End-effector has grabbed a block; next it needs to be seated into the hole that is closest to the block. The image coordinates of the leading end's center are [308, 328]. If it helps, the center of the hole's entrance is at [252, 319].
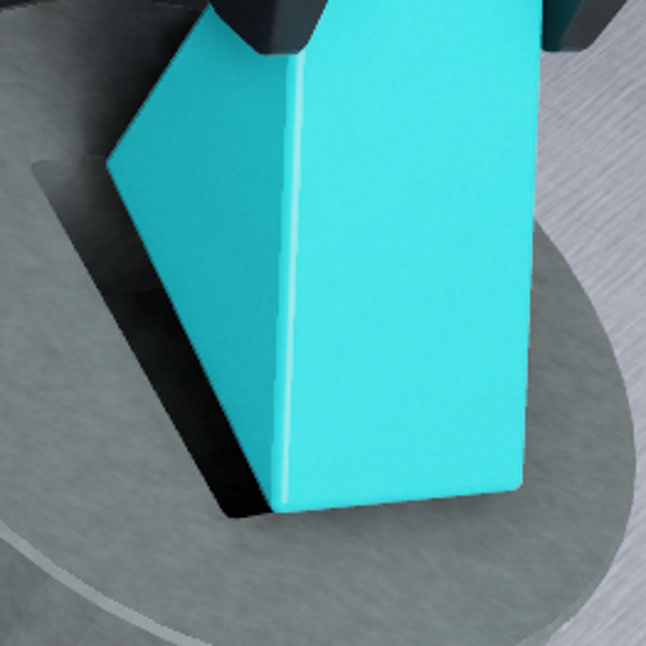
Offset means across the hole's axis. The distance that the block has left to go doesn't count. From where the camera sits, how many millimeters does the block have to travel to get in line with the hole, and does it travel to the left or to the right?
4.8 mm, to the left
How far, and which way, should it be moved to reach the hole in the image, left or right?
4.8 mm left
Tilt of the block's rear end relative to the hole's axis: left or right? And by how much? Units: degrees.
right, 1°
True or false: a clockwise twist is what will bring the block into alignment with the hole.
False
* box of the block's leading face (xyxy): [98, 155, 519, 519]
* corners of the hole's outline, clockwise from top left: [26, 162], [275, 136], [476, 475], [227, 520]
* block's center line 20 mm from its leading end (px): [409, 193]
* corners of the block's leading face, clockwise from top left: [98, 162], [345, 155], [519, 494], [269, 519]
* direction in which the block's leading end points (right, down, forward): [-0.53, 0.65, 0.54]
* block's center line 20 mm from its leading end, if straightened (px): [404, 191]
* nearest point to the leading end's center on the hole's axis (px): [267, 297]
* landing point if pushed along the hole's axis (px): [294, 349]
